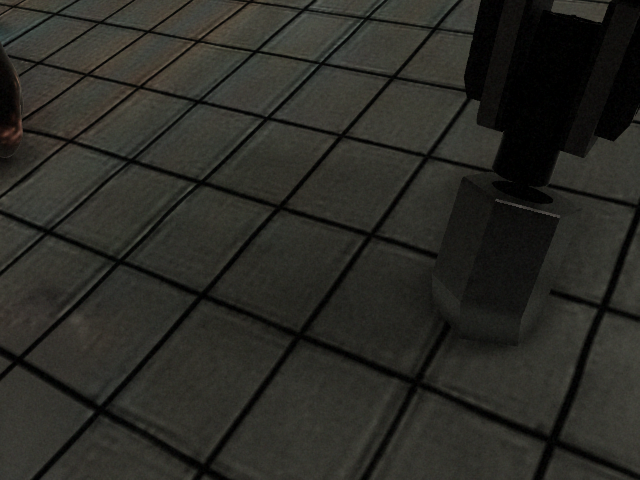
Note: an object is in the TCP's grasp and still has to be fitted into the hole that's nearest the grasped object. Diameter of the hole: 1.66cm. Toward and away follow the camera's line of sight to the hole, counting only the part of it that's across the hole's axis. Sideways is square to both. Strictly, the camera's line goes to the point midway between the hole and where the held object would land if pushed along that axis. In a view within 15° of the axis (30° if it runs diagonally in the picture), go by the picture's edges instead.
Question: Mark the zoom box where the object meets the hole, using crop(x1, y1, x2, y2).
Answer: crop(310, 0, 640, 330)
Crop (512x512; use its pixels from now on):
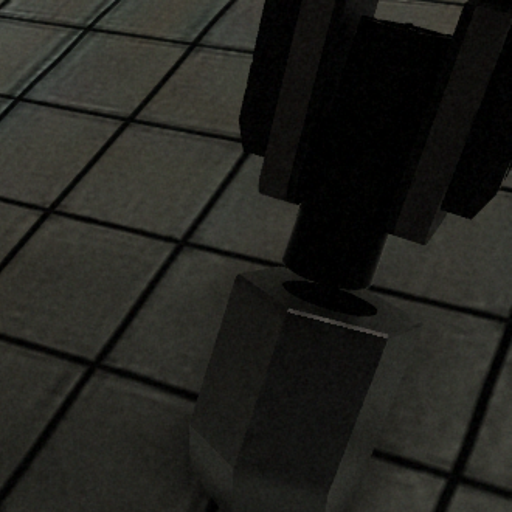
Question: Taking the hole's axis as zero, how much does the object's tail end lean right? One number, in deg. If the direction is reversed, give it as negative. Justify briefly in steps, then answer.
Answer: Leading end at (326, 271)
30 mm back along its center line: (385, 101)
If it were straight, that would be at (386, 100)
The difference has a component of 0.6 px left
At about 6.37 px/mm, that's 0.6 / 6.37 = 0.1 mm
Its tail end leans asin(0.1 / 30) = 0° that way
Answer: 0
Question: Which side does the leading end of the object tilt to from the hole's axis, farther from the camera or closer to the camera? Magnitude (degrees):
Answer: 5 deg farther
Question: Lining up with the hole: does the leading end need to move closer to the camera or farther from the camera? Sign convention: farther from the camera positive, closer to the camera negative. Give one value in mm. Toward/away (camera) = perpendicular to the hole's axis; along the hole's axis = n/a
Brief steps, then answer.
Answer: Leading end at (326, 271), hole at (329, 297)
Gap along the axis ≈ 3.5 mm
Pushed straight in, it lands at (319, 290)
Its miss has a component of 3.6 px farther from the camera
Scale that way ≈ 1.34 px/mm
Offset = 3.6 / 1.34 = 2.7 mm
Answer: -2.7
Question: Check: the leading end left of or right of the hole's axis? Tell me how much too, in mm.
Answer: 2.0 mm left
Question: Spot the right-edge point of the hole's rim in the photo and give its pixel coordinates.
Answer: (377, 312)
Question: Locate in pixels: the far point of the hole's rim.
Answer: (333, 287)
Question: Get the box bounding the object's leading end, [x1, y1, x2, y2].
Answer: [281, 254, 371, 290]
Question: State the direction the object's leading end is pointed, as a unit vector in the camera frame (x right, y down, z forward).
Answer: [-0.18, 0.88, 0.45]
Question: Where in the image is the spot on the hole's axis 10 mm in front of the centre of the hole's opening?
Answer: (349, 242)
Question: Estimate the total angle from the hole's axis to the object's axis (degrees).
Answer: 5
